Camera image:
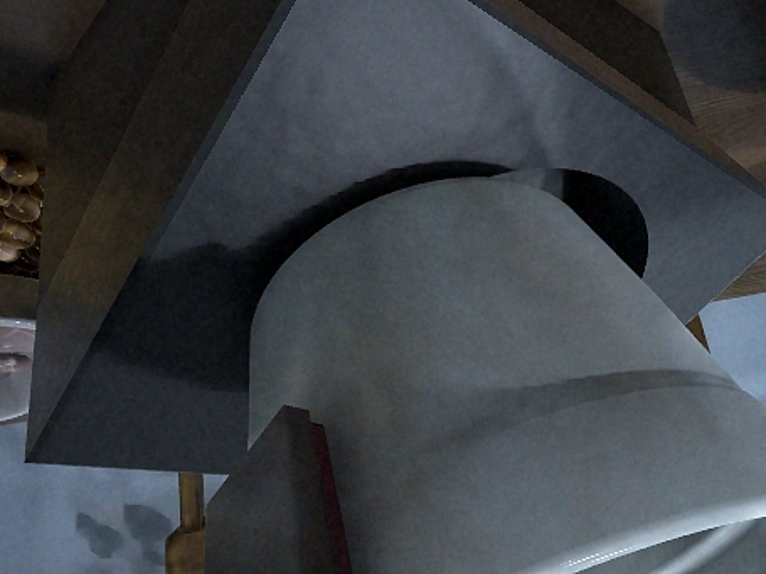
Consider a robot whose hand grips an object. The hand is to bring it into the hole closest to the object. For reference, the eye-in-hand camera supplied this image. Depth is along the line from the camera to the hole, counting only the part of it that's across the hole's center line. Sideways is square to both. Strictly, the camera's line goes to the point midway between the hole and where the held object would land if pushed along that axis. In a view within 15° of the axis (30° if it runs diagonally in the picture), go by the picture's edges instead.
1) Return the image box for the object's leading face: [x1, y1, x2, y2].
[252, 172, 579, 402]

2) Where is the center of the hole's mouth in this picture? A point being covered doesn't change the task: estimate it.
(489, 315)

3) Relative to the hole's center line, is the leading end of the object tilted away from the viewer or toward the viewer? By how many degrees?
3 deg toward

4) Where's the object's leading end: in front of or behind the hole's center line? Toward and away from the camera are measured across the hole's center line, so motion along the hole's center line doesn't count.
In front

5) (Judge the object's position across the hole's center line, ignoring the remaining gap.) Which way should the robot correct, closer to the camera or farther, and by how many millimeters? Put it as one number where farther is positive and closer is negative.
+18.0 mm

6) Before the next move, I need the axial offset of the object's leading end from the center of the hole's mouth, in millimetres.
3.0

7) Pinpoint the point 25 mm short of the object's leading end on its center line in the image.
(465, 408)

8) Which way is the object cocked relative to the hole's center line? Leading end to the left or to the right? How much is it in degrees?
3 deg right

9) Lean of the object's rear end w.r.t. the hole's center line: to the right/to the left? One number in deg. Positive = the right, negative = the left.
-3

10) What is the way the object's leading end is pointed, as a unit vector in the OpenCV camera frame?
[-0.29, -0.70, 0.65]

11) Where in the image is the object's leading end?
(424, 305)

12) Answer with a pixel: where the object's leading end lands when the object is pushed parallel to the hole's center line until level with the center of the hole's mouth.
(419, 295)

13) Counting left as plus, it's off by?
11.5 mm

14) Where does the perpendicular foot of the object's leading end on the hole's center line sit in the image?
(494, 325)

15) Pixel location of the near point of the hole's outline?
(435, 198)
